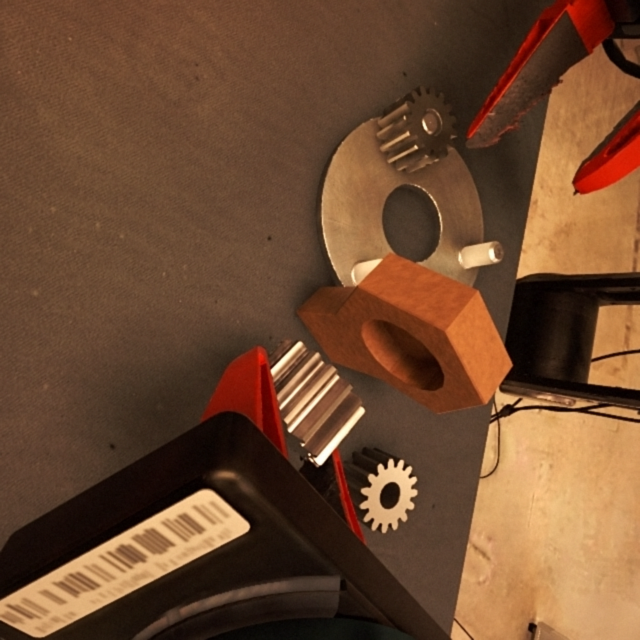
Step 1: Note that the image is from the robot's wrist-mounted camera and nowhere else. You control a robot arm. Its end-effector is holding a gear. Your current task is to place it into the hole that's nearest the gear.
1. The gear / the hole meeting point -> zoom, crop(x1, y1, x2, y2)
crop(190, 150, 500, 460)
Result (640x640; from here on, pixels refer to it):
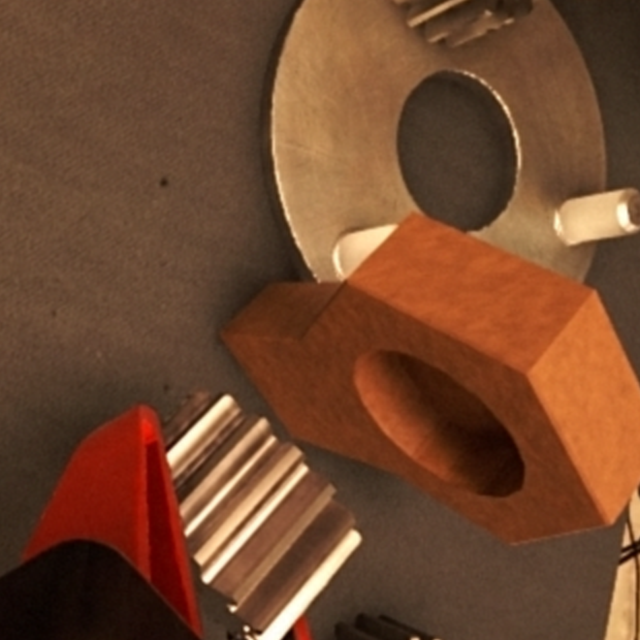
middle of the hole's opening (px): [434, 425]
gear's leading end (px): [271, 469]
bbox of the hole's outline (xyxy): [353, 349, 524, 497]
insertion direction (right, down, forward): [0.65, -0.66, 0.37]
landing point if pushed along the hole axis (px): [382, 348]

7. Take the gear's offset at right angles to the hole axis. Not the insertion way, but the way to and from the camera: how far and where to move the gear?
11 mm farther from the camera

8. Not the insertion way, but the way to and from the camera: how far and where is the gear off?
11 mm too close to the camera
